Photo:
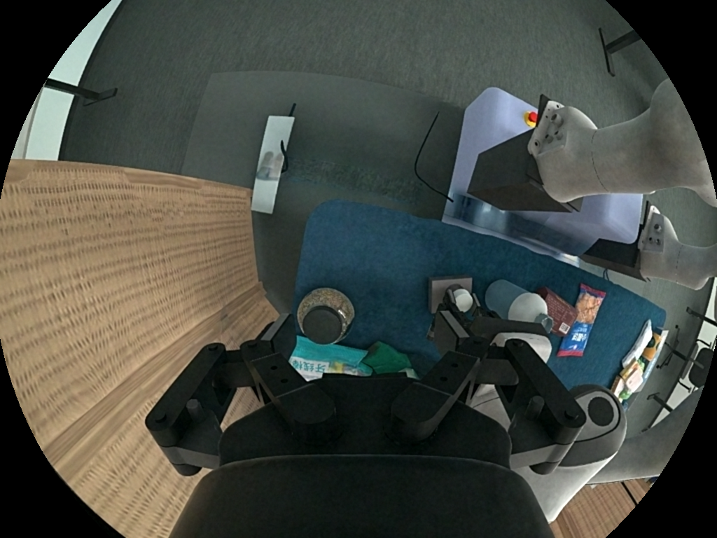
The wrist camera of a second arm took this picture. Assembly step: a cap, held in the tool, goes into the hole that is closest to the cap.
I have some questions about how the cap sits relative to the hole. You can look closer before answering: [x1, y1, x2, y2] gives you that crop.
[410, 230, 510, 330]
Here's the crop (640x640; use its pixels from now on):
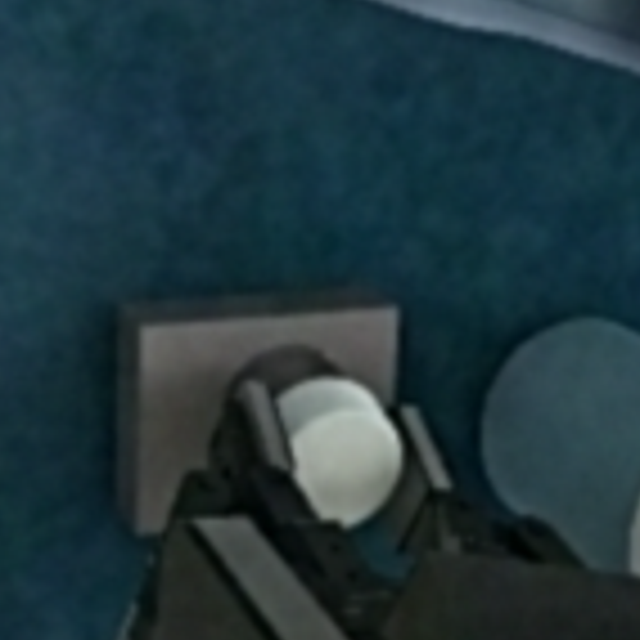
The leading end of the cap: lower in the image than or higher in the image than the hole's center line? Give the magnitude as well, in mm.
1 mm lower
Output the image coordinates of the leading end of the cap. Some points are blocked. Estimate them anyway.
[317, 439]
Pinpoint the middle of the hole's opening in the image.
[285, 413]
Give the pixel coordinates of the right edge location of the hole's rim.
[350, 411]
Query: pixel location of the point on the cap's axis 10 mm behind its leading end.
[328, 459]
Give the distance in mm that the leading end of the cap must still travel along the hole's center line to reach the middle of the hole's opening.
Unclear at this size: roughly 0 to 45 mm. A closer look would settle it.
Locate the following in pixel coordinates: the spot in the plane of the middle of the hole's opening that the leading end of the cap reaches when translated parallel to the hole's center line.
[293, 416]
